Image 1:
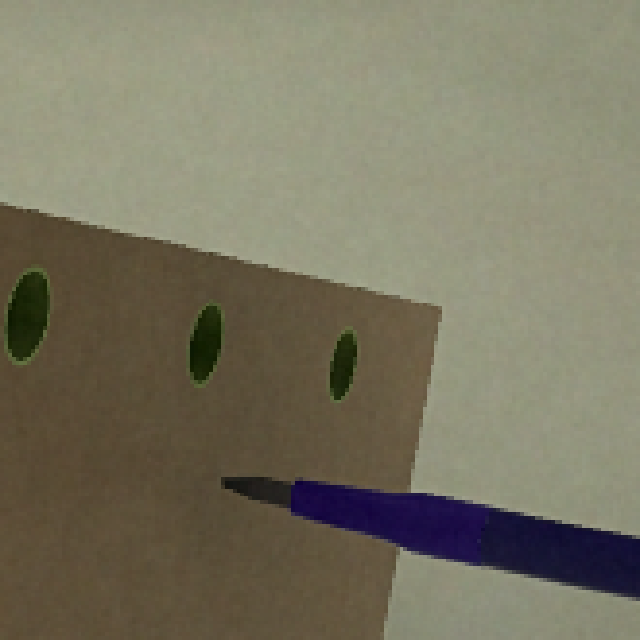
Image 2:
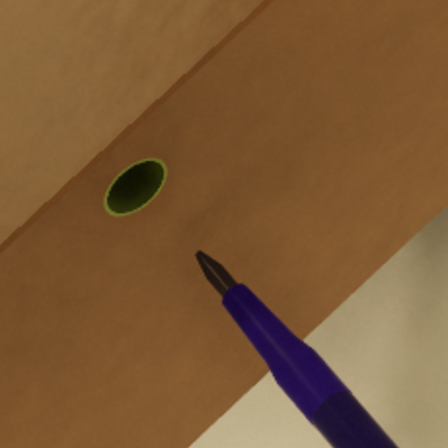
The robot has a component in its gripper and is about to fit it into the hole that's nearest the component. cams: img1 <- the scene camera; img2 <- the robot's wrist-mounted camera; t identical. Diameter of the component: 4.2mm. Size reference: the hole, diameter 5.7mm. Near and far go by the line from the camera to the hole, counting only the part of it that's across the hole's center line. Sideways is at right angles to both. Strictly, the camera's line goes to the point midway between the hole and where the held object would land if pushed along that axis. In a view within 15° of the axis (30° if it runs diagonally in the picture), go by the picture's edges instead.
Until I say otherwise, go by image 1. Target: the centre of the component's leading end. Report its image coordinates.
[223, 481]
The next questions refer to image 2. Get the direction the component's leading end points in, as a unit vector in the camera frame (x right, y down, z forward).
[-0.55, -0.55, 0.63]
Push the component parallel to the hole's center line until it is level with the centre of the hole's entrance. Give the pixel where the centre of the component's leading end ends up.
[177, 228]
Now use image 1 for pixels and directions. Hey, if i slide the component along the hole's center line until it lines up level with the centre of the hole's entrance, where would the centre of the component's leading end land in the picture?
[180, 471]
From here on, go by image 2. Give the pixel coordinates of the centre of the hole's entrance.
[135, 187]
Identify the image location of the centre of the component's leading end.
[198, 253]
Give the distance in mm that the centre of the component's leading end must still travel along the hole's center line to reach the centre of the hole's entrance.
3.3 mm
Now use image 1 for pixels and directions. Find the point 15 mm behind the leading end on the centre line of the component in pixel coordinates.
[426, 524]
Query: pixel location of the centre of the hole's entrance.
[206, 343]
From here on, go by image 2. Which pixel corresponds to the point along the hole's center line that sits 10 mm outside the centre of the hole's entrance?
[201, 265]
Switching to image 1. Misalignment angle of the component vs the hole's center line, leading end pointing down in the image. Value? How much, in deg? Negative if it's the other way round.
0.9
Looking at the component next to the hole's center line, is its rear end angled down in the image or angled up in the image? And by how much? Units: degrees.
0.9° up
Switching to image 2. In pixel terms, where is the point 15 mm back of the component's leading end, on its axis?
[299, 371]
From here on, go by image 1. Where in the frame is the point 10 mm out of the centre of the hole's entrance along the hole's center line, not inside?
[336, 370]
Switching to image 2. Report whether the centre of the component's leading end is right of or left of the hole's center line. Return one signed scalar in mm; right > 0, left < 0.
0.4
